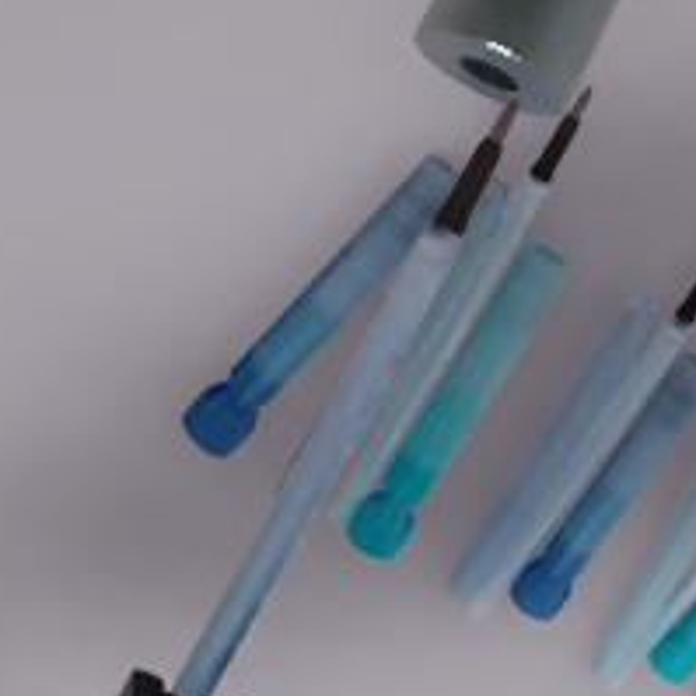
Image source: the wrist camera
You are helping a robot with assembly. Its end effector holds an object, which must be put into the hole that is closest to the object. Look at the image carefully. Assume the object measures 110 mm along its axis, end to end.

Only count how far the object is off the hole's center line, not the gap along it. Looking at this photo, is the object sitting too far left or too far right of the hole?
It's sitting too far right.
